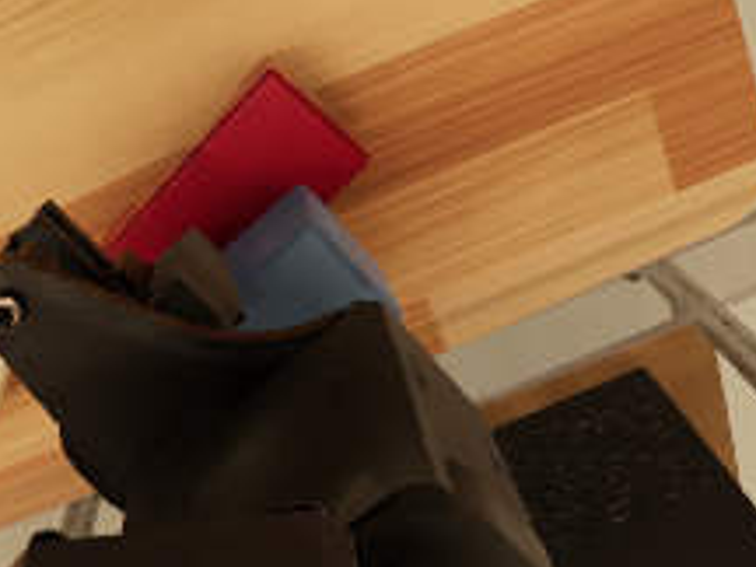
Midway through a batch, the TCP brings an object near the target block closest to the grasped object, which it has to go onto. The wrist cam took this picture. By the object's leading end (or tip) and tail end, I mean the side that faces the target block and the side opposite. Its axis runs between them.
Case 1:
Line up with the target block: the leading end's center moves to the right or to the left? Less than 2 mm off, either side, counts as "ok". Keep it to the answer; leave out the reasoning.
Left

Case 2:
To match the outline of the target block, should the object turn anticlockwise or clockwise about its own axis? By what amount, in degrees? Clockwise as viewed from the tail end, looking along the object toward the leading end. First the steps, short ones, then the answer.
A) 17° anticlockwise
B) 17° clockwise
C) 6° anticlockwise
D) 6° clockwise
Across its leading end, its midline runs from [144, 395] to [343, 225]
Matched to the target block, that would run from [154, 403] to [334, 216]
So it's rolled about 6° clockwise
Answer: C

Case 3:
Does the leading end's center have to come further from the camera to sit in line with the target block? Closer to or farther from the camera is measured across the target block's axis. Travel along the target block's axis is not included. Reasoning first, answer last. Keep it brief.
Leading end at [240, 313], target block at [225, 216]
Gap along the axis ≈ 2.4 mm
Pushed straight on, it lands at [240, 309]
Its miss has a component of 91.9 px further from the camera
Scale that way ≈ 4.33 px/mm
Offset = 91.9 / 4.33 = 21.2 mm
Answer: No

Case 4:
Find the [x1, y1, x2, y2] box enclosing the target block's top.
[85, 65, 374, 353]

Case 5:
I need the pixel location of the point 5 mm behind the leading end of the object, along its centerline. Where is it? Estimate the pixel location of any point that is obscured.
[240, 322]

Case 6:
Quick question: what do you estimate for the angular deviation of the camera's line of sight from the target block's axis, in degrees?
17°

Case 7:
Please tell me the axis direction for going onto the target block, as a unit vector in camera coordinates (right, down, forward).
[-0.01, -0.40, 0.92]

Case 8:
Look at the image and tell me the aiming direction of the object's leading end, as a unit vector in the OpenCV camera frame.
[-0.04, -0.40, 0.92]
